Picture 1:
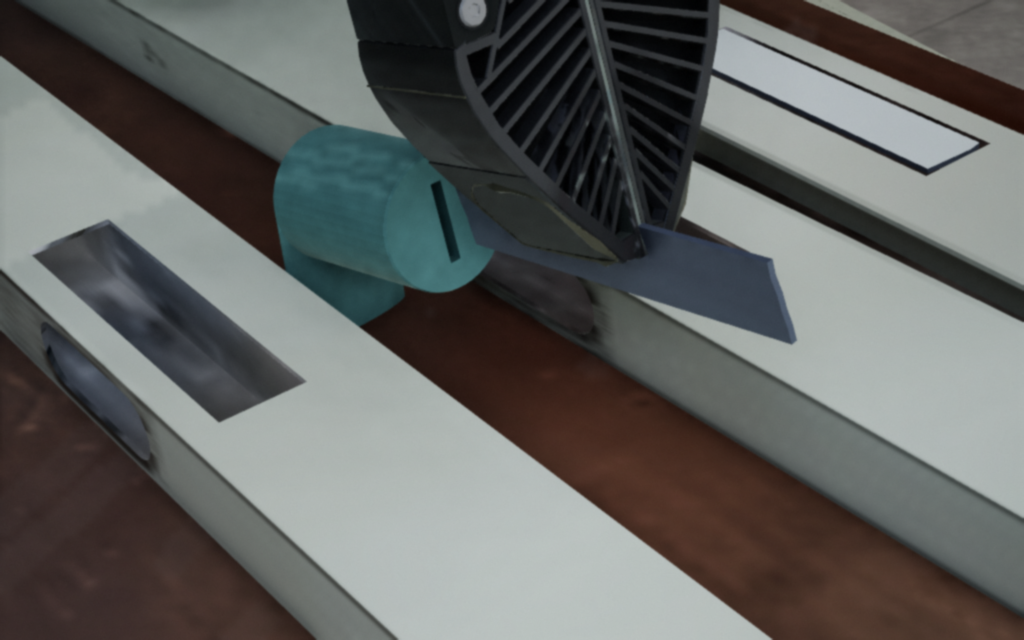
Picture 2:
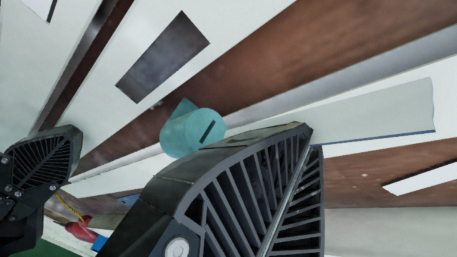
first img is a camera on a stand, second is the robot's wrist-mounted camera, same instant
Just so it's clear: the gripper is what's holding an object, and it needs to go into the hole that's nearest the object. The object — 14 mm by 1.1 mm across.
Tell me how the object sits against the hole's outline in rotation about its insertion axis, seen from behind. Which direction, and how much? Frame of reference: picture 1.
Counterclockwise, 8 degrees
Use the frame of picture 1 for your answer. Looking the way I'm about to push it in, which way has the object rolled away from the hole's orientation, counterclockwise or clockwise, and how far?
Counterclockwise, 8°.
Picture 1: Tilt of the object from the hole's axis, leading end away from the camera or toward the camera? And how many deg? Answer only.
Toward, 1°
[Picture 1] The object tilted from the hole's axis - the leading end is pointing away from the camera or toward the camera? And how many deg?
Toward, 1°
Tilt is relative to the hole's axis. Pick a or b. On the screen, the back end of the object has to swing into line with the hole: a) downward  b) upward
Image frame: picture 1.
b
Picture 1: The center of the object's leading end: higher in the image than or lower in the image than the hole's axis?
Higher
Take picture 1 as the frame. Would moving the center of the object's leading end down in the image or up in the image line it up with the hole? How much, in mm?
Down, 3.2 mm
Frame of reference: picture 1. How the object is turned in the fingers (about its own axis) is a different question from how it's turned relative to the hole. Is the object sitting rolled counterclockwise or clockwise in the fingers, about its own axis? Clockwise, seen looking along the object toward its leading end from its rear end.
Counterclockwise
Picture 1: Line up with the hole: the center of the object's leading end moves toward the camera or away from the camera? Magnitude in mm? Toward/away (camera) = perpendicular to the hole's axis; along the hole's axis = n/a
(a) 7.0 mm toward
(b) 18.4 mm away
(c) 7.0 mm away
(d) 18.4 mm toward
c
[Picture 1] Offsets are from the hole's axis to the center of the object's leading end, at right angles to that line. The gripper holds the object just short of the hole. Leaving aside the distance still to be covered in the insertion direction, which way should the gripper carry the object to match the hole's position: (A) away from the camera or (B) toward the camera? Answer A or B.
A
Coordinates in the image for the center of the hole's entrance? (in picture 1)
(445, 221)
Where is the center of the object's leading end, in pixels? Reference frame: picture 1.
(465, 207)
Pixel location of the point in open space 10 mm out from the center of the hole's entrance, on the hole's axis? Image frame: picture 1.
(479, 230)
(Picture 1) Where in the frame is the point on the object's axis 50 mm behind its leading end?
(662, 266)
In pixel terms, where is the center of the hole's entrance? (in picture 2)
(207, 131)
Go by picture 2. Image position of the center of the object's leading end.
(222, 143)
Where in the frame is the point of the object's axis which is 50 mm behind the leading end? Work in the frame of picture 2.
(320, 124)
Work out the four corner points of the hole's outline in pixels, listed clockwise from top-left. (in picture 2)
(213, 119), (215, 121), (202, 144), (198, 141)
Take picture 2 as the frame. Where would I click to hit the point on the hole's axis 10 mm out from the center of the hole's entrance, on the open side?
(218, 128)
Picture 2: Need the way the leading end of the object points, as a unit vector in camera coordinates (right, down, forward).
[-0.61, 0.17, 0.78]
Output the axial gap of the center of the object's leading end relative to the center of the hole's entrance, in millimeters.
13.7 mm
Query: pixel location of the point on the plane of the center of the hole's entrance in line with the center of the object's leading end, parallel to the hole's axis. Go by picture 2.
(206, 146)
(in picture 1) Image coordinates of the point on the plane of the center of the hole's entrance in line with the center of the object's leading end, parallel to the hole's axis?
(418, 196)
